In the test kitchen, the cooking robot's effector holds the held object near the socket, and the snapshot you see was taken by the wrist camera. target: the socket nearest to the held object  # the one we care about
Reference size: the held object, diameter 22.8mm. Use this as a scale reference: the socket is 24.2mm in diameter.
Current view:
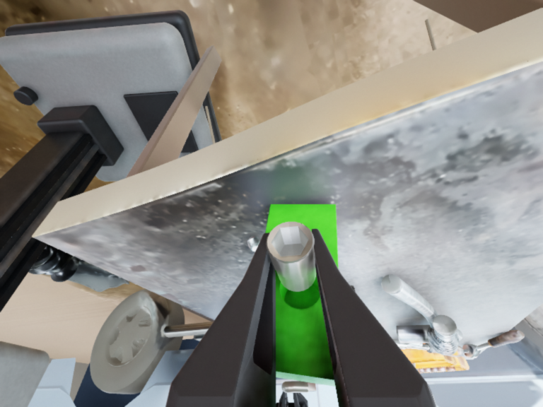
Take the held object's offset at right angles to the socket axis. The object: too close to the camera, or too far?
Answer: Too far

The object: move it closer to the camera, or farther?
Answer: Closer
